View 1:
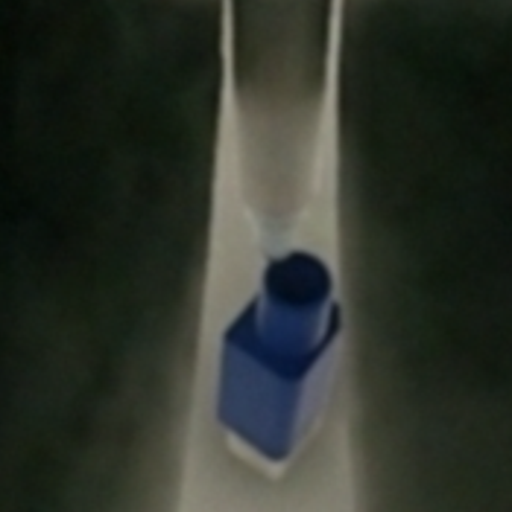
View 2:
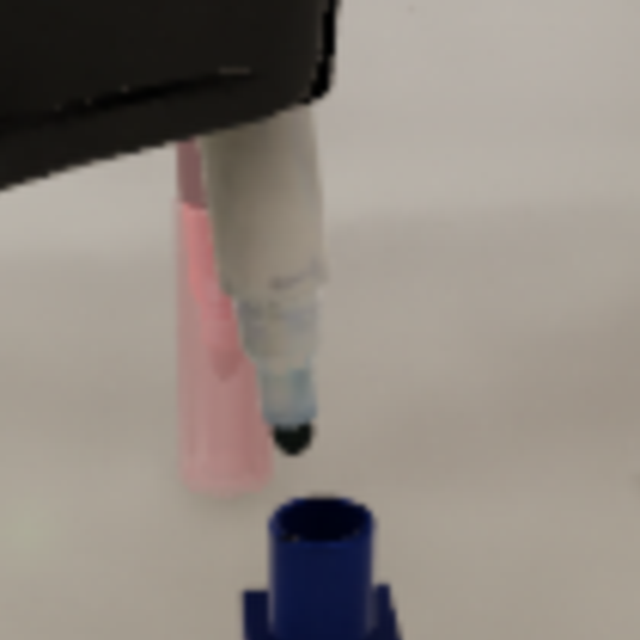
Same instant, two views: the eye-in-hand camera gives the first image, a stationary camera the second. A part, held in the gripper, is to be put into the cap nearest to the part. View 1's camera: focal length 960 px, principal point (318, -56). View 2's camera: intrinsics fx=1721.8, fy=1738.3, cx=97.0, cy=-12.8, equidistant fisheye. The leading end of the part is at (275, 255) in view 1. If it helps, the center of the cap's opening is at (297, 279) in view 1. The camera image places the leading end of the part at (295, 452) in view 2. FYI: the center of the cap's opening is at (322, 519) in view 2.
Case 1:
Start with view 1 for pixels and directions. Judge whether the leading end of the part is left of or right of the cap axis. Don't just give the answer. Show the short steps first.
Bottom at (275, 255), cap at (297, 279)
Gap along the axis ≈ 5.2 mm
Pushed straight in, it lands at (272, 280)
Its miss has a component of 25.2 px left
Scale that way ≈ 8.03 px/mm
Offset = 25.2 / 8.03 = 3.1 mm
=> Left
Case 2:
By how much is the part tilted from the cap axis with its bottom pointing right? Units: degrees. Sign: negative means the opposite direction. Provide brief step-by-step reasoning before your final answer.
Bottom at (275, 255)
30 mm back along its center line: (279, 99)
If it were straight, that would be at (298, 83)
The difference has a component of 16.4 px left
At about 9.89 px/mm, that's 16.4 / 9.89 = 1.7 mm
Its rear end leans asin(1.7 / 30) = 3° that way, so its bottom points right
=> 3
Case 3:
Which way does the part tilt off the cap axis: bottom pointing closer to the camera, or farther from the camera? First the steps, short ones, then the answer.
If it were straight, the part would be seen about 34° from end-on
It's seen about 30° from end-on
Its rear end leans 34 - 30 = 4° closer to the camera, so its bottom points farther from the camera
=> Farther
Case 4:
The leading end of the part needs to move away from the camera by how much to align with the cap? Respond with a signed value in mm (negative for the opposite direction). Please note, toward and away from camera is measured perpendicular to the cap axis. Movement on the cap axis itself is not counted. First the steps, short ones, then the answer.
View 1: bottom at (275, 255), cap at (297, 279)
View 2: bottom at (295, 452), cap at (322, 519)
Let g be the gap along the axis, d the offset away from view 1's camera, and s the offset to the right in view 1
s ≈ -3.1 mm
In view 1 it looks 2.3 mm out along the axis: 0.55 g + 0.84 d + 0.02 s = 2.3
In view 2 it looks 5.6 mm out along the axis: 0.87 g + 0.28 d - 0.41 s = 5.6
Solving: g = 5.2 mm, d = -0.6 mm
=> 0.6
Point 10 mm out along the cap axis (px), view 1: (305, 231)
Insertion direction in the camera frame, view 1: [-0.11, 0.79, 0.61]
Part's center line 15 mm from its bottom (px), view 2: (276, 287)
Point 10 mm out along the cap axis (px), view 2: (322, 412)
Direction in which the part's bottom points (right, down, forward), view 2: [0.14, 0.97, 0.19]
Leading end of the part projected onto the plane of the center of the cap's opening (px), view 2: (295, 506)
